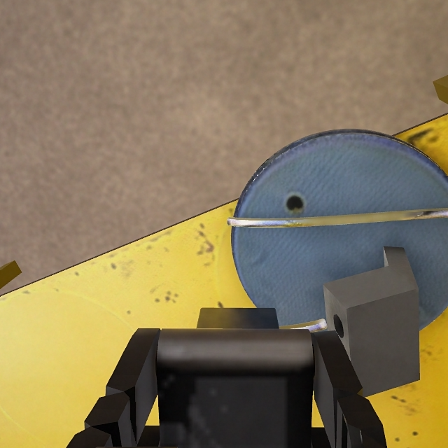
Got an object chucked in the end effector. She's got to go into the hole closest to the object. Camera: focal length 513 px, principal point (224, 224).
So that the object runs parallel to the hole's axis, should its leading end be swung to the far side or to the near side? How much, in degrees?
Far side, 0.4°
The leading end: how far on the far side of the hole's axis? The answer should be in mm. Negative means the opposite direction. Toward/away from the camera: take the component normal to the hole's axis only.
+2
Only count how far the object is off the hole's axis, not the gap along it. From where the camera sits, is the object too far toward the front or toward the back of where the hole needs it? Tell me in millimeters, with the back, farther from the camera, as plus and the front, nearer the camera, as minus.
+2 mm
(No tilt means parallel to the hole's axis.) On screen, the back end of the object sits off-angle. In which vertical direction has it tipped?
Up
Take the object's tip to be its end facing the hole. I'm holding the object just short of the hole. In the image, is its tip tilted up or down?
Down
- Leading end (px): (326, 323)
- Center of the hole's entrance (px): (338, 326)
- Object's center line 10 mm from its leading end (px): (296, 327)
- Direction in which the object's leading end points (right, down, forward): [0.99, -0.10, 0.13]
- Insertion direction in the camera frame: [0.96, -0.23, 0.17]
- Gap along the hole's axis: 3 mm
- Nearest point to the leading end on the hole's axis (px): (329, 328)
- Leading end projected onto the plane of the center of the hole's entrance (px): (334, 321)
